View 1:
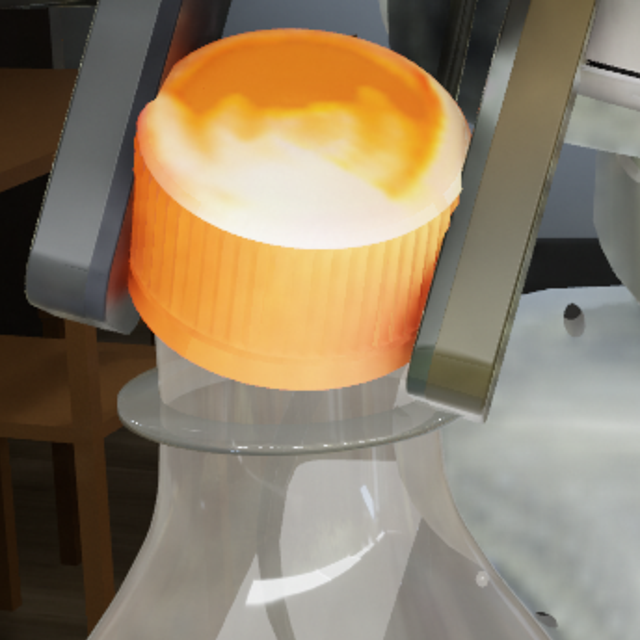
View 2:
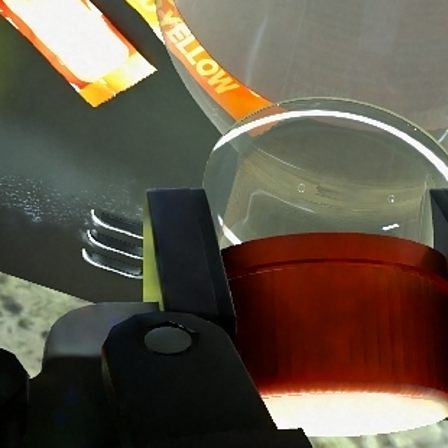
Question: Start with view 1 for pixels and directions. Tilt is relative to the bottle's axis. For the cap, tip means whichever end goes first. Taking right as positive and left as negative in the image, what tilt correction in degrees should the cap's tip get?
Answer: 7°

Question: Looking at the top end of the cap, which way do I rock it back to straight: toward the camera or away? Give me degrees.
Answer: Away from the camera, 29°

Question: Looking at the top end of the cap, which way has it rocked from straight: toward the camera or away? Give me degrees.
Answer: Toward the camera, 29°

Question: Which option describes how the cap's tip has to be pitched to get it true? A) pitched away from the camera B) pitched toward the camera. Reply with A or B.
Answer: B
